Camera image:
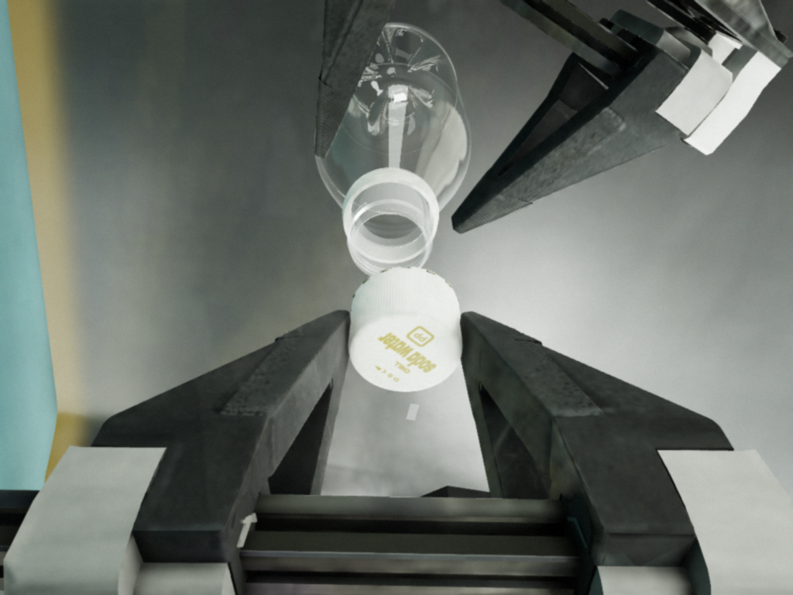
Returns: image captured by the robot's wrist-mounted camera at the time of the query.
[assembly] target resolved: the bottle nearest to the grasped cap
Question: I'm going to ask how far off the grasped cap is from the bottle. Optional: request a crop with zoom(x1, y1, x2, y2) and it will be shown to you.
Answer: zoom(290, 140, 540, 390)
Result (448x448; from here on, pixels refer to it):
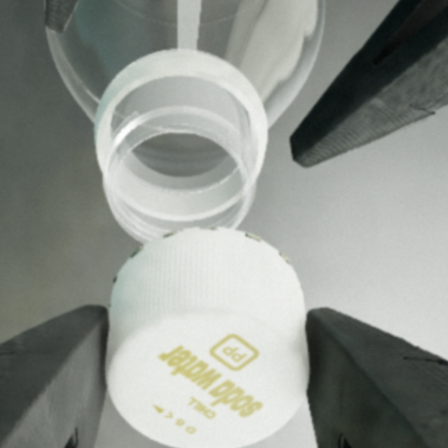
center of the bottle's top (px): (179,191)
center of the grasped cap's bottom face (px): (207,304)
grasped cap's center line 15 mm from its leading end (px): (207,369)
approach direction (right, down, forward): [0.01, -0.56, 0.83]
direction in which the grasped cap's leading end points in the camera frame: [0.01, -0.62, 0.78]
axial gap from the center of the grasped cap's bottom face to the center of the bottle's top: 19.8 mm
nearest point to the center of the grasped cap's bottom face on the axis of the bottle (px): (177,254)
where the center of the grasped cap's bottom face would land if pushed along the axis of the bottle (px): (206,238)
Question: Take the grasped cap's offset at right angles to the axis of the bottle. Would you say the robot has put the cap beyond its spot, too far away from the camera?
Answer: Yes
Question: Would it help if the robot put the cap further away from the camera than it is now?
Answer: No
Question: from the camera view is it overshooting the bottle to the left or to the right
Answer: to the right
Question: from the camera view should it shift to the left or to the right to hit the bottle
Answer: to the left
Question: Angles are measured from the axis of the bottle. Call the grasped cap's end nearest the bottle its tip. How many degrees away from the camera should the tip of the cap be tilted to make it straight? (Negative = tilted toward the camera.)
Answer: 4.9°
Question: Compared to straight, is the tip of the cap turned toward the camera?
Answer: Yes
